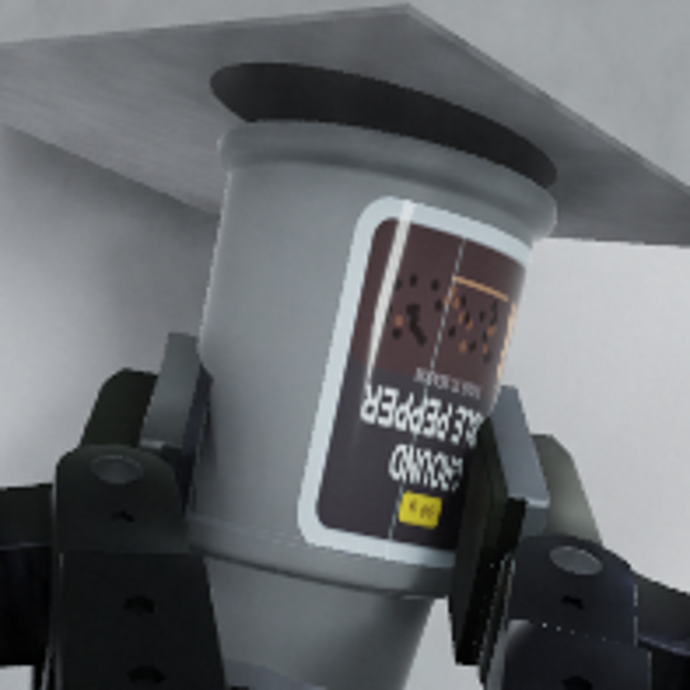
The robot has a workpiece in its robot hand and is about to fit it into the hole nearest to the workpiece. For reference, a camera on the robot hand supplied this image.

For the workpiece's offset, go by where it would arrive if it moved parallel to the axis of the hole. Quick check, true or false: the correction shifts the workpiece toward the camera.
True
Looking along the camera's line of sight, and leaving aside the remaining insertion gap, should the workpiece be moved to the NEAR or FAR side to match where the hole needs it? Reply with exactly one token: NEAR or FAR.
NEAR
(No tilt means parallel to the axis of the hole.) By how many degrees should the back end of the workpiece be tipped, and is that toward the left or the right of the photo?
3°, toward the left.
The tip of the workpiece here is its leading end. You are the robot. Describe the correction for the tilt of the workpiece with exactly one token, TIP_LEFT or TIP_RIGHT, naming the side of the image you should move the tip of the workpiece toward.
TIP_RIGHT
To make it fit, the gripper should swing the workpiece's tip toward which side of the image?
Right
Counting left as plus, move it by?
2 mm
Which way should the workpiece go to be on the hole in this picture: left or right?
left
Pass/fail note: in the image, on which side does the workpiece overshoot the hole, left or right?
Right
